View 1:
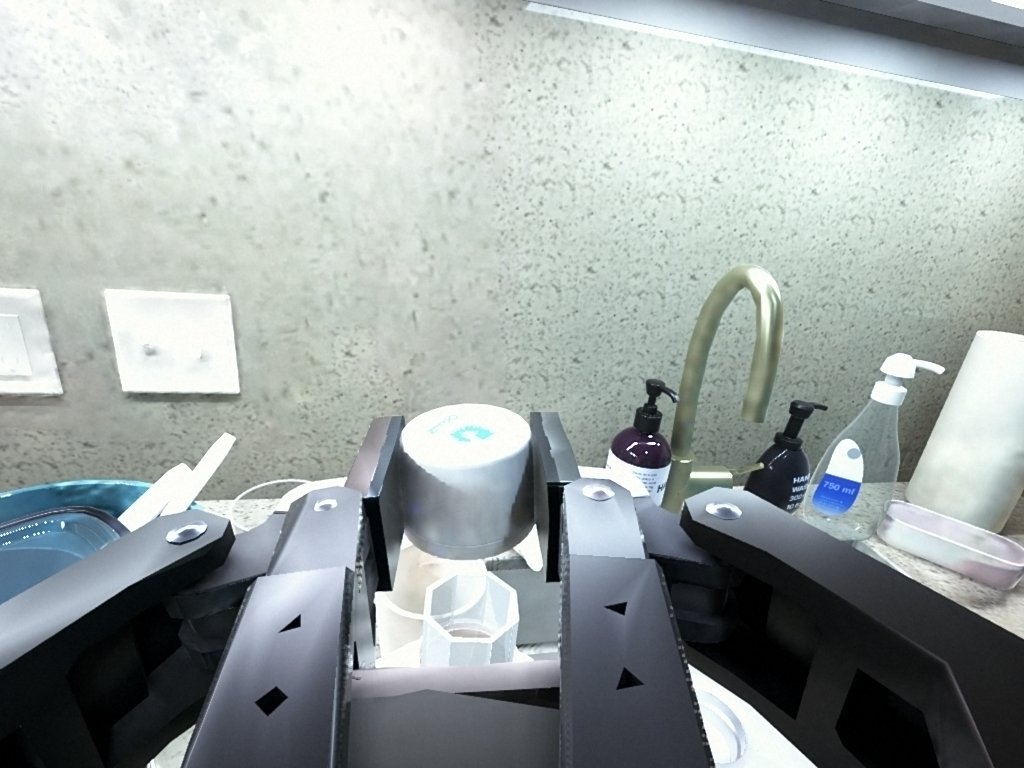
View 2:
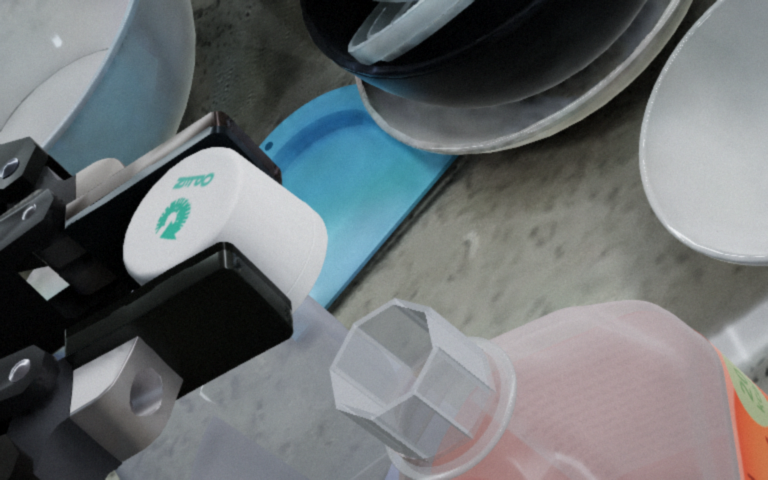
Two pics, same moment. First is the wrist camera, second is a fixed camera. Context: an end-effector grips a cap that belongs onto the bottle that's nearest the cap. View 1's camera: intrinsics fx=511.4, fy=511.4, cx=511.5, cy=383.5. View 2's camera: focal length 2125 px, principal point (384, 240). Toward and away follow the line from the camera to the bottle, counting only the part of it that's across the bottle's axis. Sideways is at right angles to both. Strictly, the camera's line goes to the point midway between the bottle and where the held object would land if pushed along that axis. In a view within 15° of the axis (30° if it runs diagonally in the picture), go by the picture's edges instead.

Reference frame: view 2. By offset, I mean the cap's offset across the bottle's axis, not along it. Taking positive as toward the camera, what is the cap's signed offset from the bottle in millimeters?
-4.5 mm

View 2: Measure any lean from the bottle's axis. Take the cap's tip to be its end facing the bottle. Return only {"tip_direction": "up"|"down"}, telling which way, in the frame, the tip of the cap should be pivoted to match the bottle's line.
{"tip_direction": "up"}

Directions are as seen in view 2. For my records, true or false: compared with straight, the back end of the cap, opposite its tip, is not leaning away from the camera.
False

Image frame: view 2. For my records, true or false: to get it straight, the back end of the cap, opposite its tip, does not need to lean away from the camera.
True
